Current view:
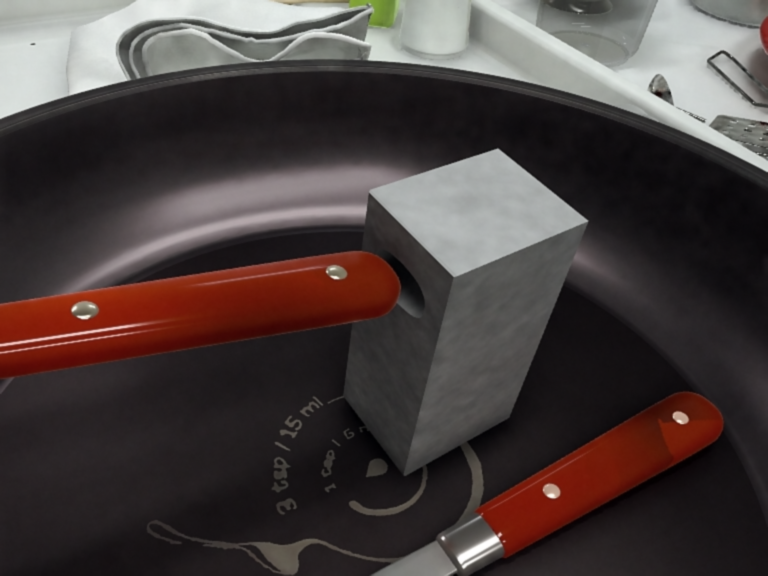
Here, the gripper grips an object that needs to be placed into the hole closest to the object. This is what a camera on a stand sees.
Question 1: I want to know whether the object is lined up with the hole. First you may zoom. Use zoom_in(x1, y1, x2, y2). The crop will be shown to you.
zoom_in(190, 140, 530, 480)
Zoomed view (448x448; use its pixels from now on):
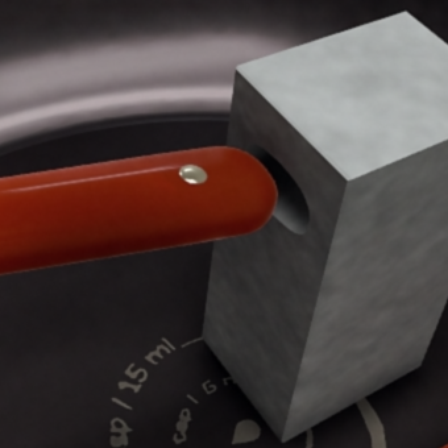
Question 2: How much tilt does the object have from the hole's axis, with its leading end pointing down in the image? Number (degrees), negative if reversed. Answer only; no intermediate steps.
10
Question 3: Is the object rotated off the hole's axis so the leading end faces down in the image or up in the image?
Down
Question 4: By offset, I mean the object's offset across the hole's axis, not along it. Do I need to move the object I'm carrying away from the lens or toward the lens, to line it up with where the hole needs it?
I need to move it away from the lens.
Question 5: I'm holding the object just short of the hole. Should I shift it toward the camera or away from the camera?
I should shift it away from the camera.
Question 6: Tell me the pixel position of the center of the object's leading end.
[269, 182]
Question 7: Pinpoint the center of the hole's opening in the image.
[275, 188]
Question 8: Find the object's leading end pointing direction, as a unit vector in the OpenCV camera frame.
[0.86, -0.16, 0.49]
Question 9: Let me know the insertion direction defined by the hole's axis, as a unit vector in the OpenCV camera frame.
[0.82, -0.33, 0.47]
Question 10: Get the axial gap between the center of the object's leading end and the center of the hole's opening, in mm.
2.6 mm
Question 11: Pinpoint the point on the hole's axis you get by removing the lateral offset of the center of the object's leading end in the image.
[263, 193]
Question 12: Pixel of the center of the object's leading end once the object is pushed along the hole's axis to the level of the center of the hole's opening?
[281, 177]
